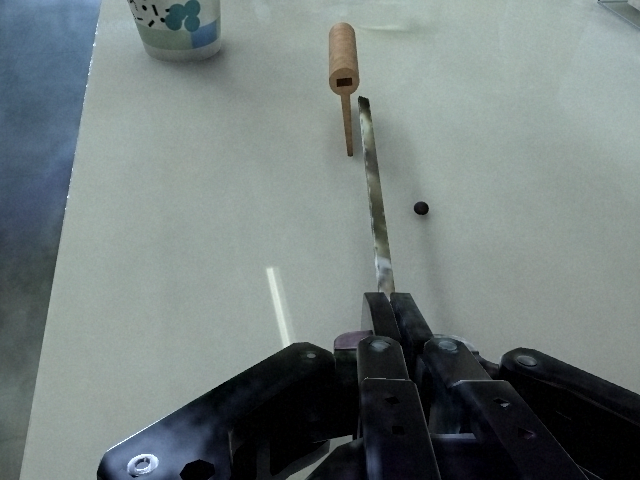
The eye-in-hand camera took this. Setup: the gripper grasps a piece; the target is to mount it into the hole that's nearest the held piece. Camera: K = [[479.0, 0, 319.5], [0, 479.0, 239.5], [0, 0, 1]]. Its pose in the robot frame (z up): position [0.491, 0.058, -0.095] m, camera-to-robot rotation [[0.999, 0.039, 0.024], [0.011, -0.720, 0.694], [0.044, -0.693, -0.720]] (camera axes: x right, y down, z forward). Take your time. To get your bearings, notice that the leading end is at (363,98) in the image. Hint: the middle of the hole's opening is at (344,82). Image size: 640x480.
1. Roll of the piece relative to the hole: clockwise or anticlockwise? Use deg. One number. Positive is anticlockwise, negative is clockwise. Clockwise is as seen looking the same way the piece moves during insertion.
-25.9

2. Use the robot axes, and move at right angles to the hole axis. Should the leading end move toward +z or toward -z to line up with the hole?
+z

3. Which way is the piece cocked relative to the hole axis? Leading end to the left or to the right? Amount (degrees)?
0.6° left

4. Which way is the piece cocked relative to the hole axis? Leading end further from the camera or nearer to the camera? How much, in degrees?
0.2° nearer

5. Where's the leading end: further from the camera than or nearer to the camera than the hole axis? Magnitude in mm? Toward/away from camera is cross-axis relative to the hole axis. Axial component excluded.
7.0 mm further

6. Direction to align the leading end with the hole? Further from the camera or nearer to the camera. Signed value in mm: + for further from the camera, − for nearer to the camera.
-7.0

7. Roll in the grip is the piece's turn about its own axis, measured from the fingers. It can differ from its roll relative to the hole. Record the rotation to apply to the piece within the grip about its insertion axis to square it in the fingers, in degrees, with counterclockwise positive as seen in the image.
+16.7°

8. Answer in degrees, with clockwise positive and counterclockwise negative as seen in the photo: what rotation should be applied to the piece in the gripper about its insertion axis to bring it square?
-16.7°

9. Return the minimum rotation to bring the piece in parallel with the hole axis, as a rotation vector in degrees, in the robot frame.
[0, 0, -1]

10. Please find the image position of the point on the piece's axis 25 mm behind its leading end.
(366,124)

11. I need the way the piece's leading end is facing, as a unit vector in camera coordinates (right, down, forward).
[0.00, -0.72, 0.69]

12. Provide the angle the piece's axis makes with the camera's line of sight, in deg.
30.2

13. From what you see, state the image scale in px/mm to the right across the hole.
1.8

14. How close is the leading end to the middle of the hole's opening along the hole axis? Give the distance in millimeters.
7.3 mm

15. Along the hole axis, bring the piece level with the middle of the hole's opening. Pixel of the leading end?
(362,92)

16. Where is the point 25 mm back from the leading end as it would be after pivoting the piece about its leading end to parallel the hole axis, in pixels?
(365,124)
